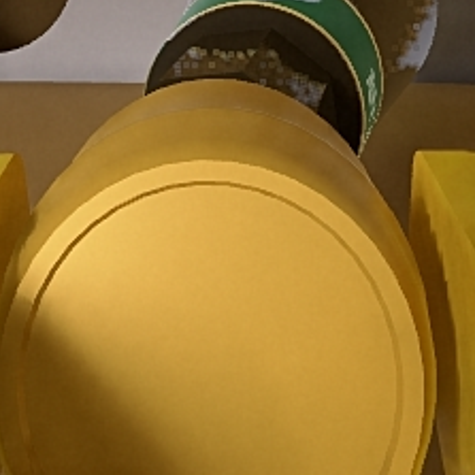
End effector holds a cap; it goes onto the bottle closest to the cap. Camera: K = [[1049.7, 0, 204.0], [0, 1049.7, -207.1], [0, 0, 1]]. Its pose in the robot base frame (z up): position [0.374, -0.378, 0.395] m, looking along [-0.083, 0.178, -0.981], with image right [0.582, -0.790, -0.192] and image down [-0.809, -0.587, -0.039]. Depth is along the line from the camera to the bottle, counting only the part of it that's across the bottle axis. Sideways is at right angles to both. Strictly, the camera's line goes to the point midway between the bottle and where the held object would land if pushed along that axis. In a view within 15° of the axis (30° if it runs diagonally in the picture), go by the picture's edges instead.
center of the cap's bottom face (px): (217, 249)
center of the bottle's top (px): (214, 180)
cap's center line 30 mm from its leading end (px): (210, 361)
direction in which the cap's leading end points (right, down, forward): [0.03, 0.16, 0.99]
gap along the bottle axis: 25.3 mm
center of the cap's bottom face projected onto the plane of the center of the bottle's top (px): (253, 170)
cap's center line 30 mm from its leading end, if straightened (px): (142, 408)
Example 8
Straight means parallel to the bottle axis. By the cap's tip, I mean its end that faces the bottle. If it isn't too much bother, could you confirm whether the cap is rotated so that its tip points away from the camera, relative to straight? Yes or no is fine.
Yes
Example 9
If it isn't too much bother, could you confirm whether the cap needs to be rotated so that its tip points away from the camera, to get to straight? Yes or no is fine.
No
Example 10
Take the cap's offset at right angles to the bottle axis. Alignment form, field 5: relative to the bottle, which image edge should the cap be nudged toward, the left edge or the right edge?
Left edge
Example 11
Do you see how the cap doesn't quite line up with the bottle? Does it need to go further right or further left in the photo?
It needs to go further left.
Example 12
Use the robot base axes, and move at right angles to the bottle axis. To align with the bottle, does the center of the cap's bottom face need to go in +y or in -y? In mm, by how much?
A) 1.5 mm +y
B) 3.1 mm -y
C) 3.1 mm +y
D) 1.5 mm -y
C
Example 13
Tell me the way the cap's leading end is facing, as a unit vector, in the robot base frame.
[-0.19, 0.06, -0.98]
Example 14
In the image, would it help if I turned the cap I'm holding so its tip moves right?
Yes
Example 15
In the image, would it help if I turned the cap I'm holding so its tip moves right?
Yes
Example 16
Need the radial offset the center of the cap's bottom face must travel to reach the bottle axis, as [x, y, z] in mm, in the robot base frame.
[-4.2, 3.1, 0.0]
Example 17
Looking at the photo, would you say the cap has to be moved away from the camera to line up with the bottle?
Yes
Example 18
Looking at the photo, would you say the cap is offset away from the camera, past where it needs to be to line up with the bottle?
No
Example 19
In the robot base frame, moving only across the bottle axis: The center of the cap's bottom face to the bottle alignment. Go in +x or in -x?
-x
